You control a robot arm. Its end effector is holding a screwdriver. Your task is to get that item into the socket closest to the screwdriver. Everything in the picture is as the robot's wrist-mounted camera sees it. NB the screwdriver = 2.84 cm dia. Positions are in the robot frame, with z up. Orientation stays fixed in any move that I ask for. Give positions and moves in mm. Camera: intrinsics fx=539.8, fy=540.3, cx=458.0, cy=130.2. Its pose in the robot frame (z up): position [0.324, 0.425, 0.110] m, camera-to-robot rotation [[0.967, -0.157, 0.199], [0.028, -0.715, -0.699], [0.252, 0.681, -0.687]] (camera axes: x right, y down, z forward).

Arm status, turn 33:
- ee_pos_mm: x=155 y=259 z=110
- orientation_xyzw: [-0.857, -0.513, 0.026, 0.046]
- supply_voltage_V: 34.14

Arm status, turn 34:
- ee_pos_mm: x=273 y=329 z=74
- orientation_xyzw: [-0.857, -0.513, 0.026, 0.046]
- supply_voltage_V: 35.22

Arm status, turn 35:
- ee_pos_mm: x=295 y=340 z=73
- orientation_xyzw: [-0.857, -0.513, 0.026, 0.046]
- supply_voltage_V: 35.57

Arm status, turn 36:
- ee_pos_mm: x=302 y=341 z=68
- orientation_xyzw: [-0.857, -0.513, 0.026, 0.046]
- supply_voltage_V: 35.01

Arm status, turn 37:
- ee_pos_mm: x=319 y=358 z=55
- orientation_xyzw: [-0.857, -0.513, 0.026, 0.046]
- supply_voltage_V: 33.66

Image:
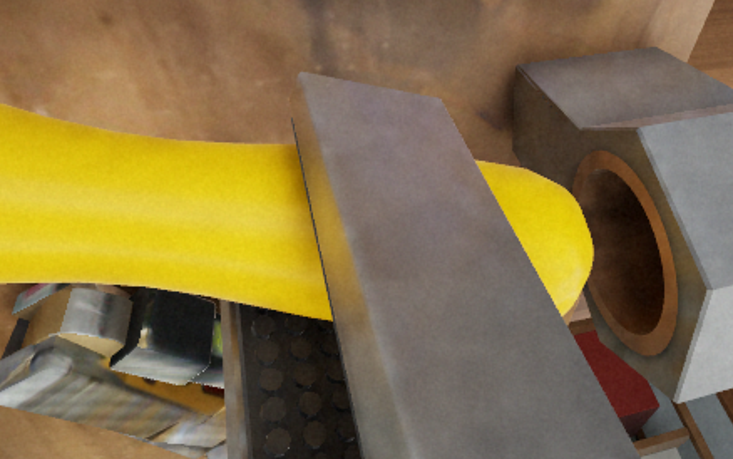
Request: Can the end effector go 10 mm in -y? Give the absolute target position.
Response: x=319 y=348 z=55

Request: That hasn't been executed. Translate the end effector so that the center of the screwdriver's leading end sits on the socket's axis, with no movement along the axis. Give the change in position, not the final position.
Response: x=0 y=-2 z=0

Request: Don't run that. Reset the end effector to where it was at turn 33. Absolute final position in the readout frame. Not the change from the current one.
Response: x=155 y=259 z=110
